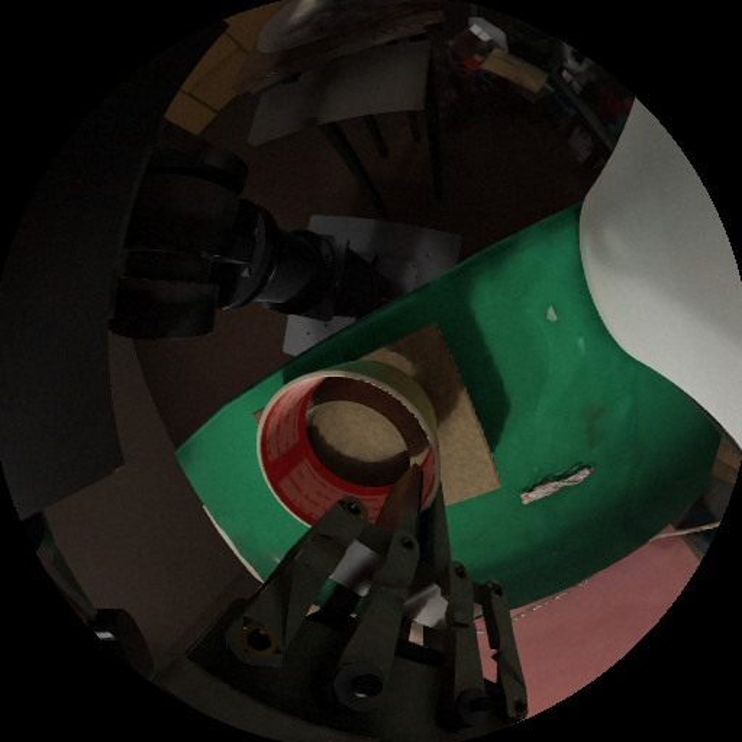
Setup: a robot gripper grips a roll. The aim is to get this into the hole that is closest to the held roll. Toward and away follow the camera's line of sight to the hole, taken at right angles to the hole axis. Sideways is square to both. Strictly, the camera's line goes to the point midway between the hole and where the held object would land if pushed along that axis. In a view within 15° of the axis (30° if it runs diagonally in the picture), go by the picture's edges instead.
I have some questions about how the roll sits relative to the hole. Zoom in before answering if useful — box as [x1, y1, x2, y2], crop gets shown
[210, 250, 580, 620]
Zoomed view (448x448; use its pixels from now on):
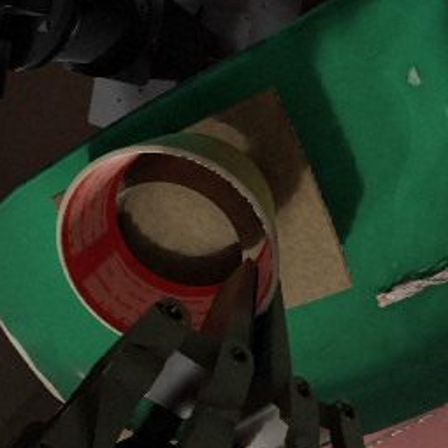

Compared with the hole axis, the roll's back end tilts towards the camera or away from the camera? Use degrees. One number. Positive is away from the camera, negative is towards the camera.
-5

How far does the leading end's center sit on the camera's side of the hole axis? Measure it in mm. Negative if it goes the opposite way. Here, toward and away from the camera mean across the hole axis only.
+32.9

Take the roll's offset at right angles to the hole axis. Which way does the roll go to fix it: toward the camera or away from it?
Away from the camera, 32.9 mm.
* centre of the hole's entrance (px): [166, 253]
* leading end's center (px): [188, 217]
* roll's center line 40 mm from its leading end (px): [163, 253]
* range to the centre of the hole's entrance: 18.0 cm
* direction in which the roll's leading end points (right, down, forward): [0.20, -0.12, 0.97]
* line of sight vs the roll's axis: 23°
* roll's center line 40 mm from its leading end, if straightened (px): [158, 258]
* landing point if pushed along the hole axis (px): [194, 209]
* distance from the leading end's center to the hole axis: 33.0 mm
